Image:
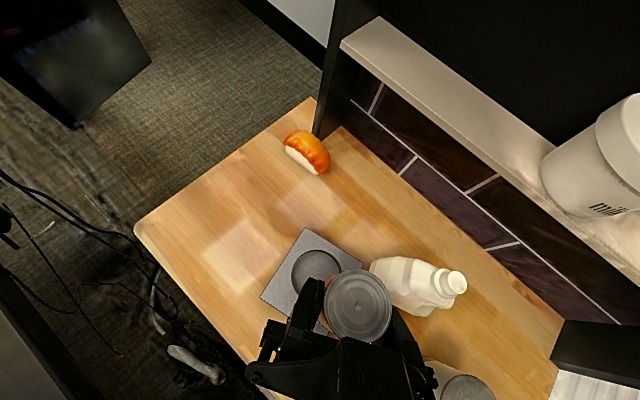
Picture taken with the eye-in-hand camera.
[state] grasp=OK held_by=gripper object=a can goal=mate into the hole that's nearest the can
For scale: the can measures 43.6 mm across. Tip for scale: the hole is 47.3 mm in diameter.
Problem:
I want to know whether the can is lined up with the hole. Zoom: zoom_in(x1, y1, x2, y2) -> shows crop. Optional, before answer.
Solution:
zoom_in(240, 220, 410, 390)
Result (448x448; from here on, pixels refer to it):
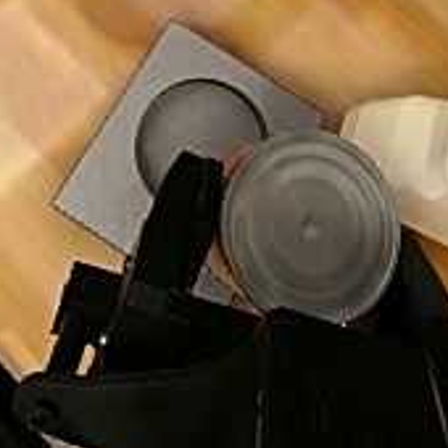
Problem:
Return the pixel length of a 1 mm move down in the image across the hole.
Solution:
3.0
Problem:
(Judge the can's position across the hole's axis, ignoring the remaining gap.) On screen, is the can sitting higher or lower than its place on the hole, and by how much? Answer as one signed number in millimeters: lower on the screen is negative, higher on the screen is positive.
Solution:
-23 mm
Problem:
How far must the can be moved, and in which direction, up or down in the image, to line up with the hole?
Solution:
23 mm up
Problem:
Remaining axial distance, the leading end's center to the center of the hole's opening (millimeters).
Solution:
Unclear when looking along the axis: probably 0 to 22 mm. A side view would help.
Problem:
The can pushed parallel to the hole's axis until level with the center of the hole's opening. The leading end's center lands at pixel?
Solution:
(250, 216)
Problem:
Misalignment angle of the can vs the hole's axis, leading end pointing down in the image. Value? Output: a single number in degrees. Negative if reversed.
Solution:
0
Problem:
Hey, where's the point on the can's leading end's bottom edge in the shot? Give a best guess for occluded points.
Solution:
(259, 294)
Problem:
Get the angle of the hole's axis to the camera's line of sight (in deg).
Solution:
8°
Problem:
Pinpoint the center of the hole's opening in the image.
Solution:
(203, 146)
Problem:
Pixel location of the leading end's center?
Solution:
(257, 218)
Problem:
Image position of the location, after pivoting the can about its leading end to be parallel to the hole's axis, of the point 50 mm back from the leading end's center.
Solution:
(298, 223)
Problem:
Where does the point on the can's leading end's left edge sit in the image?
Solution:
(190, 218)
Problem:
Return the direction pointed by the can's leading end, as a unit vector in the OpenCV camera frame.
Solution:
[-0.15, 0.36, 0.92]
